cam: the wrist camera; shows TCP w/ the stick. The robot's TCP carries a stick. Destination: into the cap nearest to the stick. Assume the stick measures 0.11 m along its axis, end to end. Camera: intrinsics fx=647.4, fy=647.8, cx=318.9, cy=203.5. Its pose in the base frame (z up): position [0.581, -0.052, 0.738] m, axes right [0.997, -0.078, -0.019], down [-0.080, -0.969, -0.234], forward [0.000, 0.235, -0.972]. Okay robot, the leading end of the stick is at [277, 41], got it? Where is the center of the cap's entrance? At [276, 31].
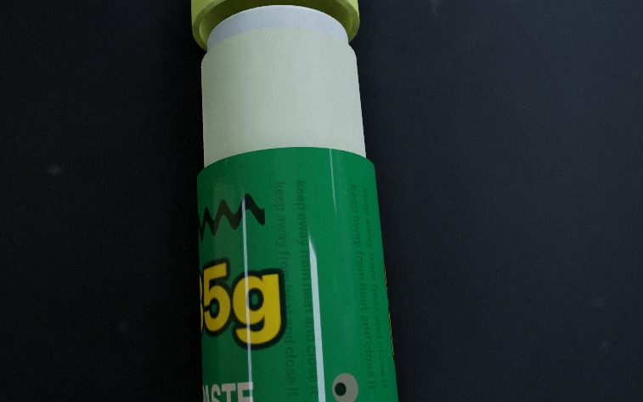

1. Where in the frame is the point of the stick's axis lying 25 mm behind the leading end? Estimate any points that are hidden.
[286, 176]
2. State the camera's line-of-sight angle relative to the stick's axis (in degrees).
61
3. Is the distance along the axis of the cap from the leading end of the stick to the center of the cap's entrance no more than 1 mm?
no
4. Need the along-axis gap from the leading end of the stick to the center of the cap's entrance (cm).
0.31
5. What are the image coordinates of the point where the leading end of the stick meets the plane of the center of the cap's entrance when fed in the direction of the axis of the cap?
[276, 25]
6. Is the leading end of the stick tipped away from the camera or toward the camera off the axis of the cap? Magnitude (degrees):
1° away
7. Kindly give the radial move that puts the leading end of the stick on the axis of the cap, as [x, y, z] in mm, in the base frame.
[-0.2, 0.0, -2.0]
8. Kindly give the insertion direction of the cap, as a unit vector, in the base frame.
[0.00, 1.00, 0.00]
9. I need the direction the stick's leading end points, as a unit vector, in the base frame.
[0.00, 1.00, -0.02]
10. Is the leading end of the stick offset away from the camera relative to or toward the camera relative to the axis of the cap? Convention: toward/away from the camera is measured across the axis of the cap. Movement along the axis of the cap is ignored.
toward
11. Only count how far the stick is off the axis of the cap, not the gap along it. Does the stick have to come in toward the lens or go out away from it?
out
